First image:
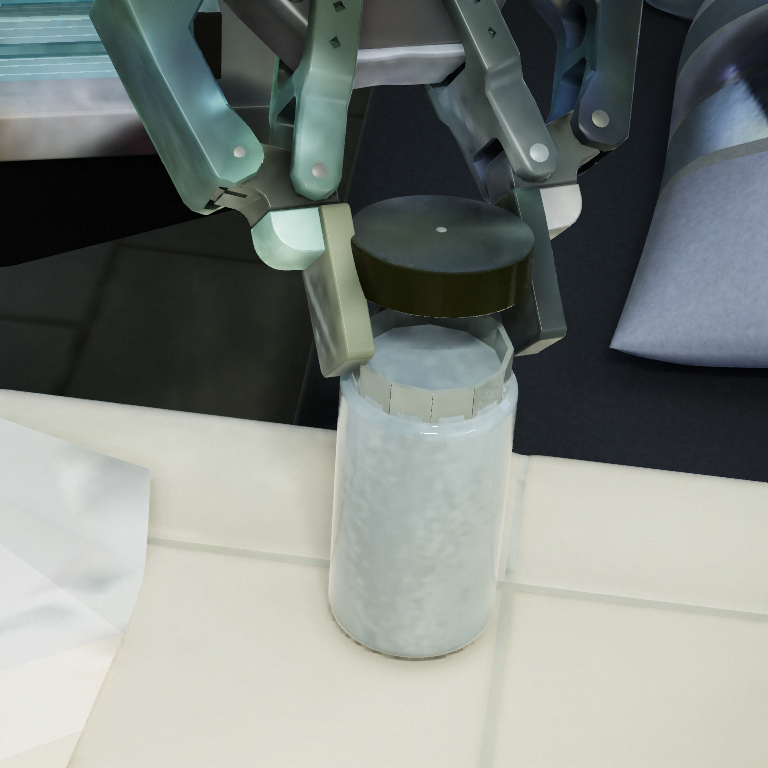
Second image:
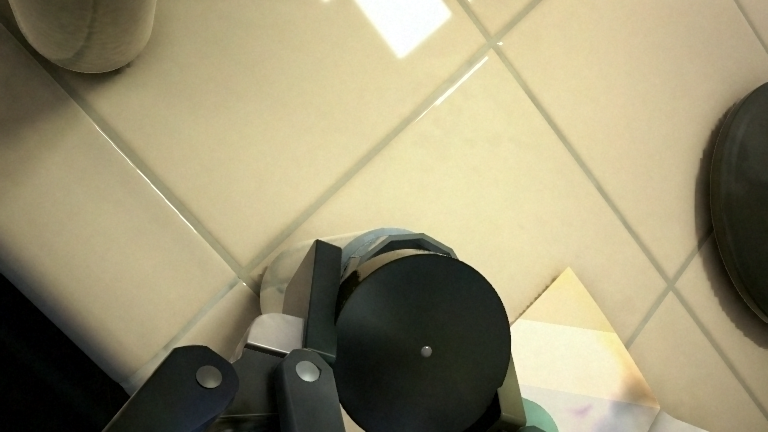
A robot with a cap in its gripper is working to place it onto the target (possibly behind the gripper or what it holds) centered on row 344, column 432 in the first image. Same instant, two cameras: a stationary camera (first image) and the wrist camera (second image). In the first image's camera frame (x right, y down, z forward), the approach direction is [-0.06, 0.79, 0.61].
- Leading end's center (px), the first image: (438, 278)
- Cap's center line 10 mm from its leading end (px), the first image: (440, 239)
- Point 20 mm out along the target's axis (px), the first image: (438, 274)
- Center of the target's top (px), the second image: (412, 303)
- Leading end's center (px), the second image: (407, 339)
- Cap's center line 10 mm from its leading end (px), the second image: (422, 349)
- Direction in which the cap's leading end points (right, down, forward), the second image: [-0.31, -0.05, 0.95]
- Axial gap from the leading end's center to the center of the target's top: 11.5 mm
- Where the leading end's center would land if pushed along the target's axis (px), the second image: (387, 335)
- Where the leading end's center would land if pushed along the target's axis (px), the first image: (434, 317)
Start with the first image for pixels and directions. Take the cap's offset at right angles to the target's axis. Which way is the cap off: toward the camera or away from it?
Away from the camera, 10.9 mm.
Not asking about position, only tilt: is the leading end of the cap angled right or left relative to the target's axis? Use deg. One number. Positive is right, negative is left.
+1
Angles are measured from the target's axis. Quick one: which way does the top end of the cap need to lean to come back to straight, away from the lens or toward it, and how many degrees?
Toward the lens, 10°
